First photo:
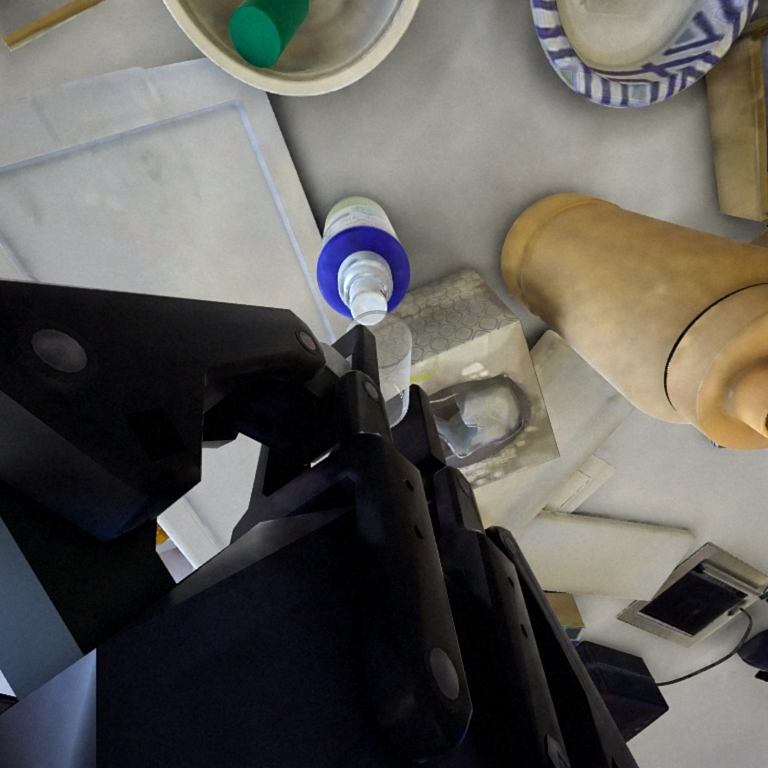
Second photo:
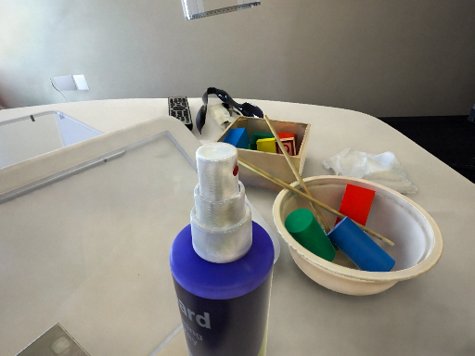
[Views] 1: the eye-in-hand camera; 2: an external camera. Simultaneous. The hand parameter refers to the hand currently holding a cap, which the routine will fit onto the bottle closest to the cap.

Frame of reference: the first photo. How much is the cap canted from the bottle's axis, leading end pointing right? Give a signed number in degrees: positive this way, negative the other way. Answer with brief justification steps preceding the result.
Leading end at (378, 340)
10 mm back along its center line: (376, 355)
If it were straight, that would be at (380, 352)
The difference has a component of 4.4 px left
At about 3.05 px/mm, that's 4.4 / 3.05 = 1.4 mm
Its tail end leans asin(1.4 / 10) = 8° that way, so its leading end points right
Final answer: 8
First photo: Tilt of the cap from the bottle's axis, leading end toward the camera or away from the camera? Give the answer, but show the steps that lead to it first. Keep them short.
Leading end at (378, 340)
10 mm back along its center line: (376, 355)
If it were straight, that would be at (380, 352)
The difference has a component of 2.7 px away from the camera
At about 2.78 px/mm, that's 2.7 / 2.78 = 1.0 mm
Its tail end leans asin(1.0 / 10) = 6° that way, so its leading end points toward the camera
Final answer: Toward
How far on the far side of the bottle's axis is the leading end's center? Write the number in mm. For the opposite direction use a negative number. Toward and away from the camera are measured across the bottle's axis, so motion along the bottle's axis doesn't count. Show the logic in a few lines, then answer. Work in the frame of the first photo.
The first photo: leading end at (378, 340), bottle at (369, 308)
The second photo: leading end at (222, 12), bottle at (216, 150)
Let g be the gap along the axis, d the offset away from the first photo's camera, and s the offset to the right in the first photo
s ≈ 1.5 mm
In the first photo it looks 11.2 mm out along the axis: 0.33 g + 0.95 d - 0.01 s = 11.2
In the second photo it looks 41.1 mm out along the axis: 0.9 g - 0.27 d - 0.36 s = 41.1
Solving: g = 45.1 mm, d = -3.9 mm
Final answer: -3.9
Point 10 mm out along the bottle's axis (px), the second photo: (215, 125)
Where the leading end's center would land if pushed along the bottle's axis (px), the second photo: (226, 148)
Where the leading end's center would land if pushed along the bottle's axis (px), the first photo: (371, 300)
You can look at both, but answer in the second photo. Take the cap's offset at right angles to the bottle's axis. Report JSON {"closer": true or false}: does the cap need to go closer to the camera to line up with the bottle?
{"closer": true}
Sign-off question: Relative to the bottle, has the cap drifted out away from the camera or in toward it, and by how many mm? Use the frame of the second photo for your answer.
Out away from the camera, 1.1 mm
